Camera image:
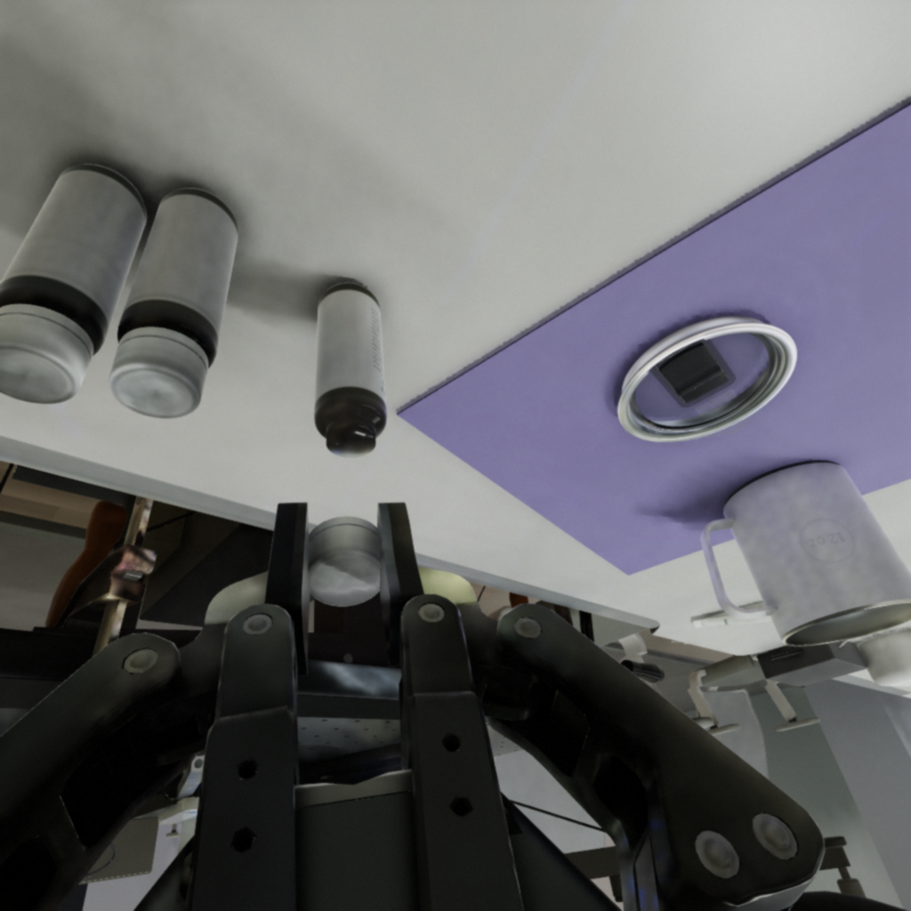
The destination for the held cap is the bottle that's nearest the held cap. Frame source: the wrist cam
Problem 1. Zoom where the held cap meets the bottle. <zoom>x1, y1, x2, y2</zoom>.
<zoom>200, 350, 490, 640</zoom>
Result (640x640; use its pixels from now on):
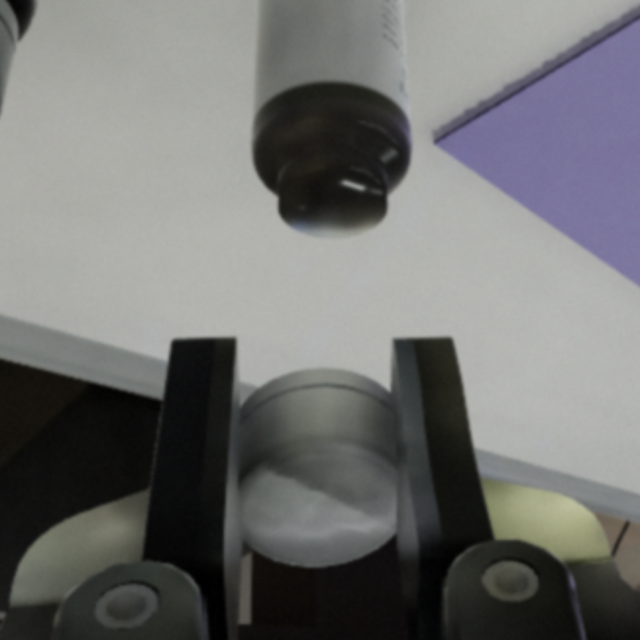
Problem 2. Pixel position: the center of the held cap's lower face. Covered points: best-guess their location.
(319, 430)
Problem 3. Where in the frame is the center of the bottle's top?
(333, 207)
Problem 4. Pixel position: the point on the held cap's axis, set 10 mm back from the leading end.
(321, 487)
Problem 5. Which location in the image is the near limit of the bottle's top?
(333, 173)
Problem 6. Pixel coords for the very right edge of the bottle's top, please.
(388, 207)
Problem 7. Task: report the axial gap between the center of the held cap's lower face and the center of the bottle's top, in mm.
38 mm
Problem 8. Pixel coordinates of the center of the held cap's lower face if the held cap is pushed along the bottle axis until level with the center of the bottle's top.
(318, 192)
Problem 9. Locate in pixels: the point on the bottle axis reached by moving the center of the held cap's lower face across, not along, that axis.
(336, 442)
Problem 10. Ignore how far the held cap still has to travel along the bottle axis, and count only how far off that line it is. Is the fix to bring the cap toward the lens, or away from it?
Away from the lens, 4 mm.
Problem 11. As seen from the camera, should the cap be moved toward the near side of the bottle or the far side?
far
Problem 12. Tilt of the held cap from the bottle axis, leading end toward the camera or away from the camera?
away
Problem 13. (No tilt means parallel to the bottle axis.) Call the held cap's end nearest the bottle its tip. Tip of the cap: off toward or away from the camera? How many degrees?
Away, 21°
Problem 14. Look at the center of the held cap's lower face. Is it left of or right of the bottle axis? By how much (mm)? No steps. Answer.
left, 2 mm
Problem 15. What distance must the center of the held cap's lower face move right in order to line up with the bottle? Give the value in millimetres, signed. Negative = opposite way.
2
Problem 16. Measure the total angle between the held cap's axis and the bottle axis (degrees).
21°
